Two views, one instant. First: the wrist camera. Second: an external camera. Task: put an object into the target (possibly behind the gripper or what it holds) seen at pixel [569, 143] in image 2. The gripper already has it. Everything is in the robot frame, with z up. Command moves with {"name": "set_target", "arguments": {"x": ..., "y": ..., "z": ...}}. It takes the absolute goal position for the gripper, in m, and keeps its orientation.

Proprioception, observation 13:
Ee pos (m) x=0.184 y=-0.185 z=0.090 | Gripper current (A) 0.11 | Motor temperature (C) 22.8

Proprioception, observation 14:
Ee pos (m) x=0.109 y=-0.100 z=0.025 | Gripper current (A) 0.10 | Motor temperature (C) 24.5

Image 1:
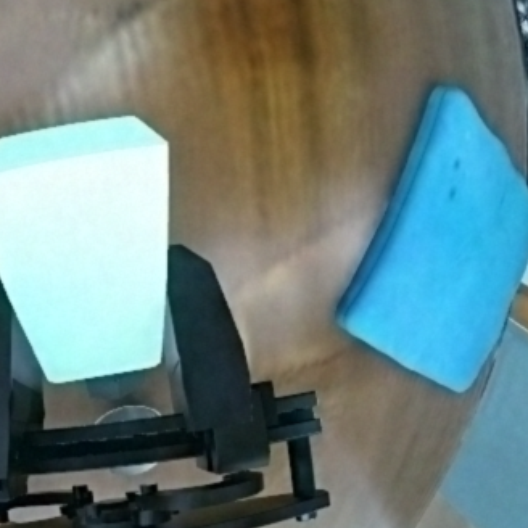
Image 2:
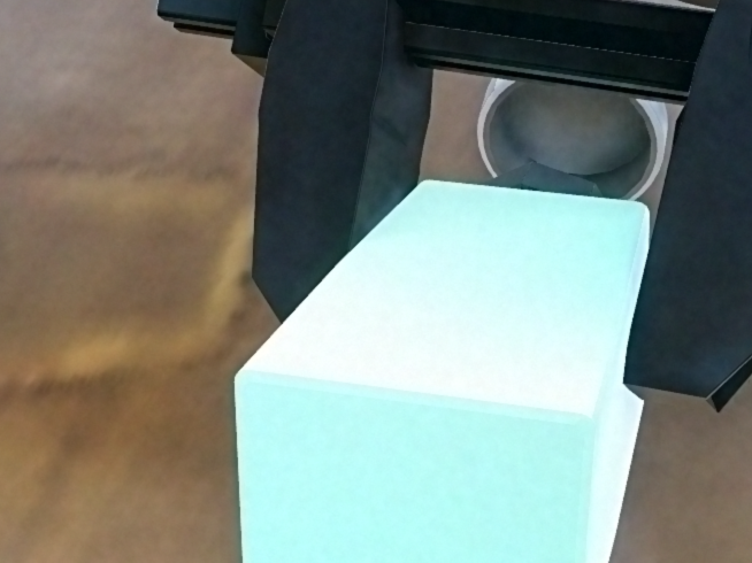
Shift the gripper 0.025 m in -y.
{"name": "set_target", "arguments": {"x": 0.109, "y": -0.125, "z": 0.025}}
